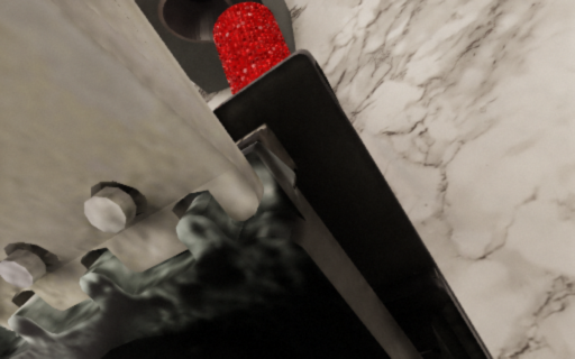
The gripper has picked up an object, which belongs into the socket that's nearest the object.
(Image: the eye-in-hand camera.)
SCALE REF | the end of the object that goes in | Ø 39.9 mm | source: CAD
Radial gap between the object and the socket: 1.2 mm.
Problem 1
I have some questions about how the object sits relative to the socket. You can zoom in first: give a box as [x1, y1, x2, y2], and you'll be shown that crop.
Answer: [100, 0, 400, 300]
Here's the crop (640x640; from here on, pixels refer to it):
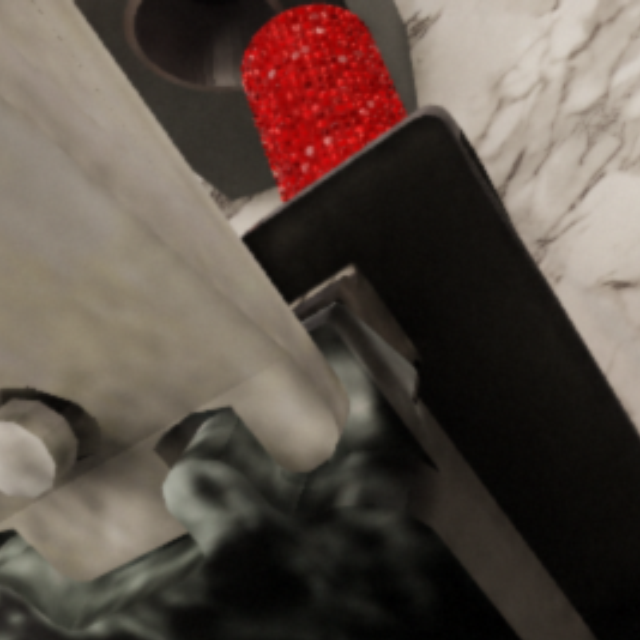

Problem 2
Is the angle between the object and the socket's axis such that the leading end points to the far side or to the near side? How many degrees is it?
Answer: Far side, 6°

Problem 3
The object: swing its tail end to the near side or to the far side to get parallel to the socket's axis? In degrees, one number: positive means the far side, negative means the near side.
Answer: 6

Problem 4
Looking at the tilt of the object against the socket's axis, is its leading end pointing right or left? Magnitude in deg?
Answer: Left, 12°

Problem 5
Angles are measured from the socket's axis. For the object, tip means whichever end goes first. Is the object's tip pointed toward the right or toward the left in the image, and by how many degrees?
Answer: Toward the left, 12°

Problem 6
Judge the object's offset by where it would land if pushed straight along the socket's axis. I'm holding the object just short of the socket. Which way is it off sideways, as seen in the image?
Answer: Right.

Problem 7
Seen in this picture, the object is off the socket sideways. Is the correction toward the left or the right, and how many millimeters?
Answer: Toward the left, 26.2 mm

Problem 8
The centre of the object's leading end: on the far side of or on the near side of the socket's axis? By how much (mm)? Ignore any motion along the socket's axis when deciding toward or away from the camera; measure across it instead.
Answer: Near side, 5.3 mm

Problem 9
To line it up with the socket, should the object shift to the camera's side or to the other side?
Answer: the other side

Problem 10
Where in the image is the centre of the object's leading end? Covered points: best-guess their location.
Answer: (306,58)

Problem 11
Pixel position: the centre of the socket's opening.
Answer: (211,37)

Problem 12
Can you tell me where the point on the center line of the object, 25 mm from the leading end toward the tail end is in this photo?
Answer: (333,127)

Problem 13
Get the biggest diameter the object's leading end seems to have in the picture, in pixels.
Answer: 132 px

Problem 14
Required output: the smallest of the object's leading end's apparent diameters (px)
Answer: 102 px

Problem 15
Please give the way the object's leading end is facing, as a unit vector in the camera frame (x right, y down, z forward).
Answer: [-0.34, -0.90, 0.29]

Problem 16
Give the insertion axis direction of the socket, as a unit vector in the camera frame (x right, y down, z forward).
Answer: [-0.12, -0.96, 0.24]

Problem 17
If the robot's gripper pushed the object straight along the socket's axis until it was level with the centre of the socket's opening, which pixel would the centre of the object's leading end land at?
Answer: (302,24)
